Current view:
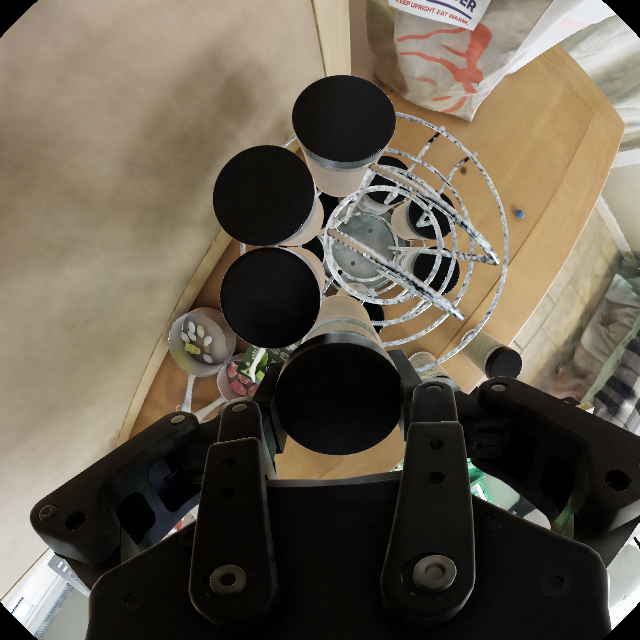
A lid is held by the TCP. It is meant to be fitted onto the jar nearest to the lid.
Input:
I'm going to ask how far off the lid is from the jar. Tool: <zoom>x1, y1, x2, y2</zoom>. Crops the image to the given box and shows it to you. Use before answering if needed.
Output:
<zoom>240, 250, 460, 470</zoom>
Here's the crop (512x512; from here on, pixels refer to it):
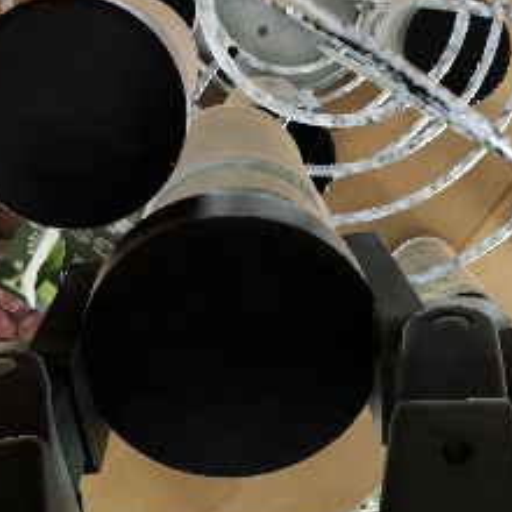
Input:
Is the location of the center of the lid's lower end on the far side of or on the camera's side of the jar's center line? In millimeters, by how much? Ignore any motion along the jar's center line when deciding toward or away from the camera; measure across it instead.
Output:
camera's side, 4.1 mm
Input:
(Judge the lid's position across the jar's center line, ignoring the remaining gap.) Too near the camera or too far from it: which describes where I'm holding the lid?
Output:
Too near the camera.
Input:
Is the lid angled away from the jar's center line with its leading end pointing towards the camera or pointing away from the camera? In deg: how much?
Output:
0°
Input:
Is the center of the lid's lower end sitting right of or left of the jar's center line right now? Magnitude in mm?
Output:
left, 1.7 mm
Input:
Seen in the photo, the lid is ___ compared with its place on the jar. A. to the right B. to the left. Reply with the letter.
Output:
B
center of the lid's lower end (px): (230, 324)
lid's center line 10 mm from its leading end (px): (231, 355)
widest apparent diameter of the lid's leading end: 277 px
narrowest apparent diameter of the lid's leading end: 244 px
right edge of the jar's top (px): (338, 253)
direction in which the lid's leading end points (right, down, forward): [0.03, -0.24, 0.97]
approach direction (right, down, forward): [0.05, -0.24, 0.97]
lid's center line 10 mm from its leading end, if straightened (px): (230, 355)
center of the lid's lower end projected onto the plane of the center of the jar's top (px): (228, 240)
